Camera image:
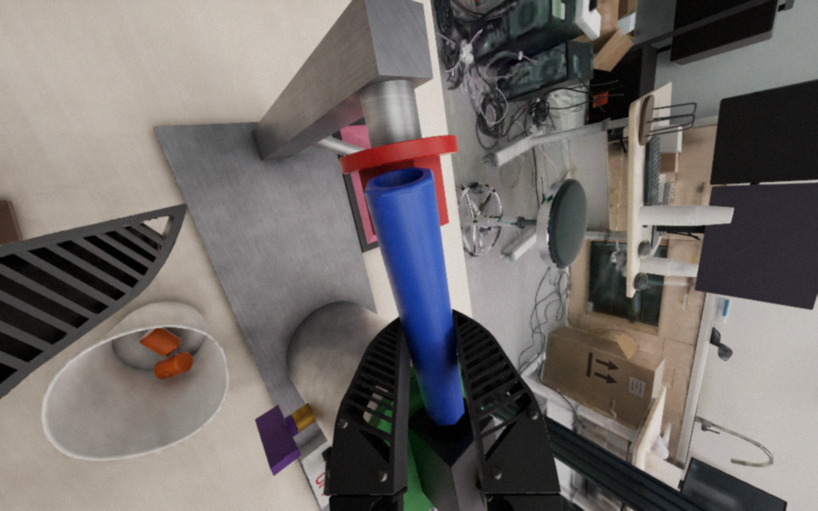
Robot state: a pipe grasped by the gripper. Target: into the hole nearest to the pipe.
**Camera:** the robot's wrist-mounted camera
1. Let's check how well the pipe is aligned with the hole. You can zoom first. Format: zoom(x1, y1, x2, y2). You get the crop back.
zoom(310, 250, 570, 510)
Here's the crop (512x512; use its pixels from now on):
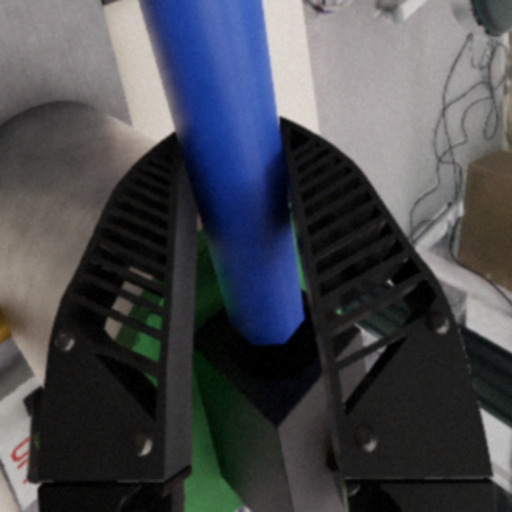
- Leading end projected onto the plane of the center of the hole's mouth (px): (269, 327)
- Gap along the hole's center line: 7.9 mm
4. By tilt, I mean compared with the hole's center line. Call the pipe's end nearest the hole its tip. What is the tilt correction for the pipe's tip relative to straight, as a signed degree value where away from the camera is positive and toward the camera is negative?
-14.6°
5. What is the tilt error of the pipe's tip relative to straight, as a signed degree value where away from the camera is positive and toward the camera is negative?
+14.6°
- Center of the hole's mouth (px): (271, 334)
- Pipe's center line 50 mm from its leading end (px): (245, 205)
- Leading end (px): (266, 307)
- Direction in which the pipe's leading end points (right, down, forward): [0.18, 0.82, 0.54]
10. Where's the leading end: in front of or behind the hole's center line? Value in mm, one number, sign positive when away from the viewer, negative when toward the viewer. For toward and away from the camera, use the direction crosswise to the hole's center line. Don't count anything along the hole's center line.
+2.4
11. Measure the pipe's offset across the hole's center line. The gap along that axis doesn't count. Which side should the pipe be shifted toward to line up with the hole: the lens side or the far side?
the lens side
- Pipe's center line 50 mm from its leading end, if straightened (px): (241, 170)
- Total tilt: 14.6°
